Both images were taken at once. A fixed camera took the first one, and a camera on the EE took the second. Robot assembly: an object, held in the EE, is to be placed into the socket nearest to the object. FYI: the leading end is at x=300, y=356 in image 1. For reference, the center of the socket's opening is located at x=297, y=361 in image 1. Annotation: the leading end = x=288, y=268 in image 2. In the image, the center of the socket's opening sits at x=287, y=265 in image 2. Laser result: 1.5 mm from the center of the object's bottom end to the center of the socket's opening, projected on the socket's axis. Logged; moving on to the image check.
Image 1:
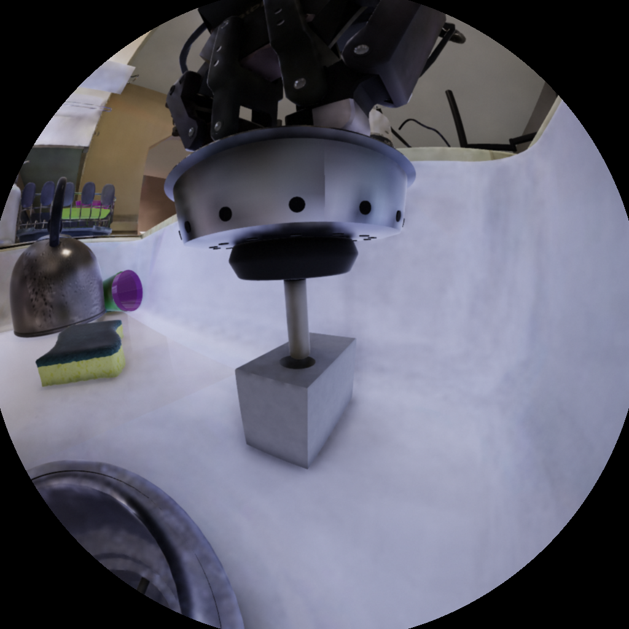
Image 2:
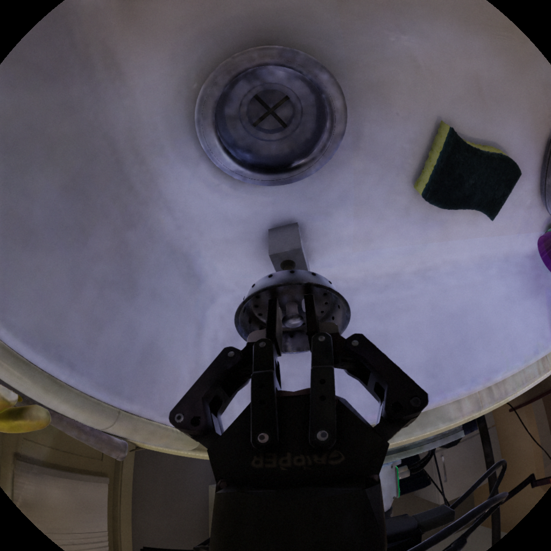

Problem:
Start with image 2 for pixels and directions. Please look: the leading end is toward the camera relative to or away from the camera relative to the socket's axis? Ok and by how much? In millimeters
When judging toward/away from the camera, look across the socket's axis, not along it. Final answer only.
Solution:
away, 2.1 mm
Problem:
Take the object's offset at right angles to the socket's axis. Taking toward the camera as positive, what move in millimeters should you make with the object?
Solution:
2.1 mm
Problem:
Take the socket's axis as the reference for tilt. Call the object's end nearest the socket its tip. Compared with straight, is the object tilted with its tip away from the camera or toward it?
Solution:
It's tilted with its tip away from the camera.
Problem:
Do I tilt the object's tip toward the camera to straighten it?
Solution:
Yes.
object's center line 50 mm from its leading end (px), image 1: x=291, y=218
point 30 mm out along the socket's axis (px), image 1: x=297, y=280
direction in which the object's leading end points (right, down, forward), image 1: [0.05, 0.96, 0.27]
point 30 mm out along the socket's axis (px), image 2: x=290, y=292
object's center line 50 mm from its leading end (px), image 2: x=292, y=312
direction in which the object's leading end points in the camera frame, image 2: [-0.01, -0.66, 0.75]
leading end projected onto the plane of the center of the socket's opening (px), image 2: x=288, y=267
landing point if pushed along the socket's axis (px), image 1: x=300, y=359
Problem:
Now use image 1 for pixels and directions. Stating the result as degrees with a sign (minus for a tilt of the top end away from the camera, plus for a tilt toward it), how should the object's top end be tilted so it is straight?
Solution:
-5°
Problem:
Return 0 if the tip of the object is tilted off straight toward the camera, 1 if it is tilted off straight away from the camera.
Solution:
1
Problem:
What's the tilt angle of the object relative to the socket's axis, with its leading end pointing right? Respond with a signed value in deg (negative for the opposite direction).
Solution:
4
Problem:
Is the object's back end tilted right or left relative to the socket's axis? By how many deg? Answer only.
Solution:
left, 4°
